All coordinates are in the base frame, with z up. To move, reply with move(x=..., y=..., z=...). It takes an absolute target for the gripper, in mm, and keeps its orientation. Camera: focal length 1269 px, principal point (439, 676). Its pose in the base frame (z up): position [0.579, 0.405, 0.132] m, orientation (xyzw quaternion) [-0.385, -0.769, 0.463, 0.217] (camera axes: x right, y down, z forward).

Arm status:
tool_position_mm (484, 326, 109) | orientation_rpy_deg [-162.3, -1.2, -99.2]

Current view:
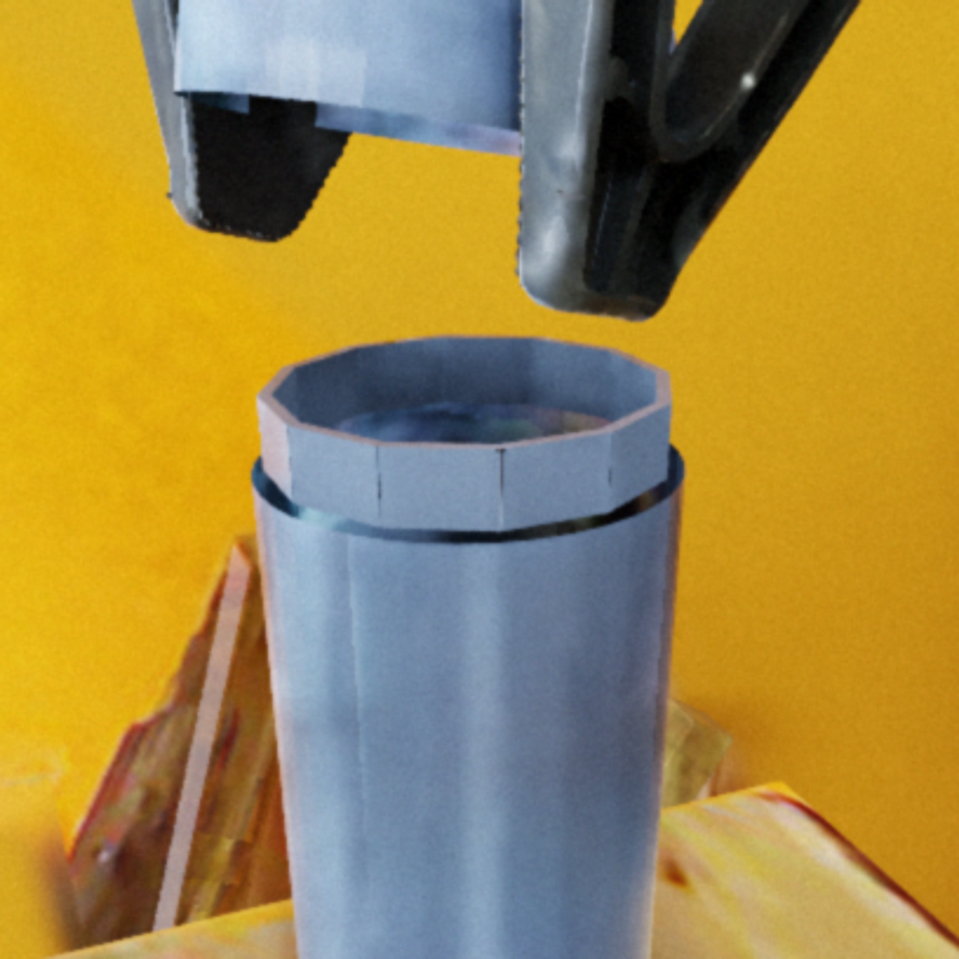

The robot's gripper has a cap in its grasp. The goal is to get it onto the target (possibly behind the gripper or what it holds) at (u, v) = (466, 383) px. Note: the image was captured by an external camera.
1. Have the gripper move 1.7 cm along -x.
move(x=467, y=326, z=109)
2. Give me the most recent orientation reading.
[-162.3, -1.2, -99.2]
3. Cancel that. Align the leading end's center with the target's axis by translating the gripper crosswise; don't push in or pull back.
move(x=481, y=328, z=109)
